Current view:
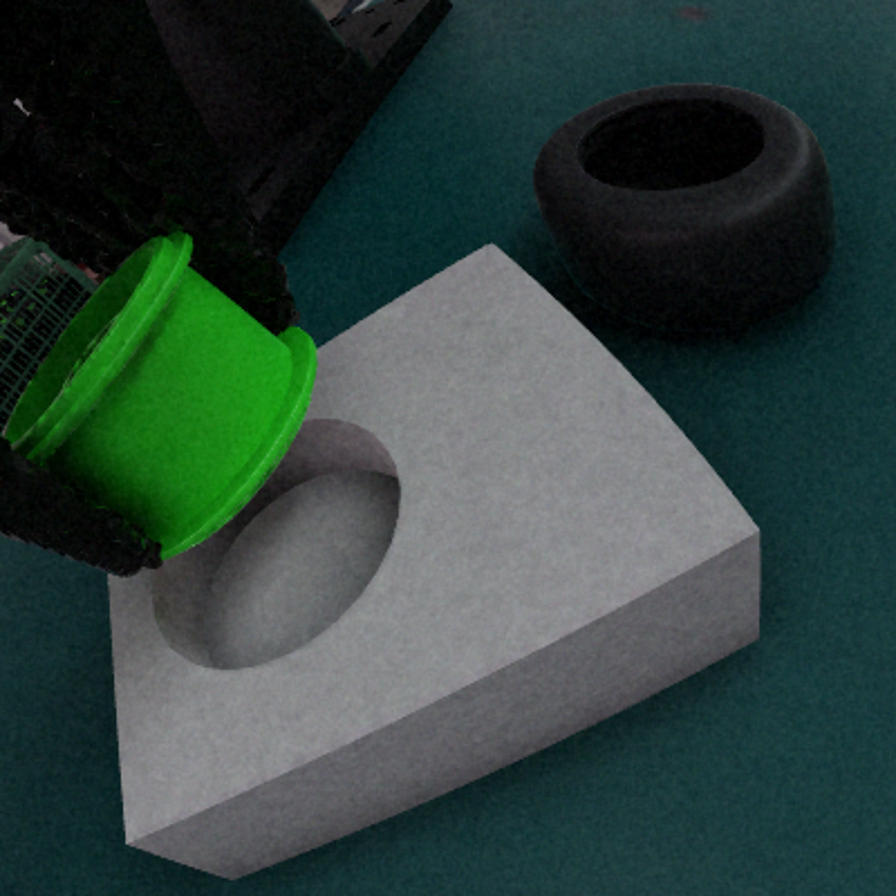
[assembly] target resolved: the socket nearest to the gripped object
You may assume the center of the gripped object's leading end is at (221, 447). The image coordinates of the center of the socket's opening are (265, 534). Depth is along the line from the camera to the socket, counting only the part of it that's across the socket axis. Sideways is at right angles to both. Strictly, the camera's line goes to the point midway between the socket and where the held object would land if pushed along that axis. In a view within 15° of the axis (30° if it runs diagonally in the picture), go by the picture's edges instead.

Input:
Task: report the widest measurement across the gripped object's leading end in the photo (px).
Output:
280

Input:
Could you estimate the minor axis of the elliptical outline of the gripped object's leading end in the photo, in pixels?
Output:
108

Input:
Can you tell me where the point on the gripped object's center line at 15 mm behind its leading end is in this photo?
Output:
(122, 376)

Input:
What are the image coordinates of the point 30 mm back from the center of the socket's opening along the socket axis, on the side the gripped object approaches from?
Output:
(103, 387)

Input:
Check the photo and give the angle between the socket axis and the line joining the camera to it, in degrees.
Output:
50.2

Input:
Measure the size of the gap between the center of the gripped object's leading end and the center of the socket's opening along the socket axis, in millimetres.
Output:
12.3

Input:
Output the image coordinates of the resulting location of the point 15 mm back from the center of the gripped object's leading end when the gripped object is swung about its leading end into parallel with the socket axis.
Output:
(138, 369)

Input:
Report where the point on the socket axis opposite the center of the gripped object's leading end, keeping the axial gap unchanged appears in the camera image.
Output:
(206, 479)

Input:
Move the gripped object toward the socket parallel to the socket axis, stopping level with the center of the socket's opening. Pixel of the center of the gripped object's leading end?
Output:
(277, 503)

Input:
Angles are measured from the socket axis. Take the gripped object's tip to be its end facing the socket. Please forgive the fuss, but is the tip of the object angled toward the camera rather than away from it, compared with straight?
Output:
Yes

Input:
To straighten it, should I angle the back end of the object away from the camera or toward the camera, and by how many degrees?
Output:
Toward the camera, 10.7 degrees

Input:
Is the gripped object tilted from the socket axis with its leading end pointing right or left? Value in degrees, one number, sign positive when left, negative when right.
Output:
-6.6

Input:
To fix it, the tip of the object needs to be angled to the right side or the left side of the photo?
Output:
It needs to be angled to the left side.

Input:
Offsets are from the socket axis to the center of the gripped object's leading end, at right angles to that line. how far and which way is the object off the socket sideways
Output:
4.0 mm right

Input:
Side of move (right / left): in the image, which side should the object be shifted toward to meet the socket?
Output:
Left

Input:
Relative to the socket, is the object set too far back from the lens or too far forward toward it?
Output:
Too far back from the lens, 2.5 mm.

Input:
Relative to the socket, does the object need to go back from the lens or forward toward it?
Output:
Forward toward the lens, 2.5 mm.
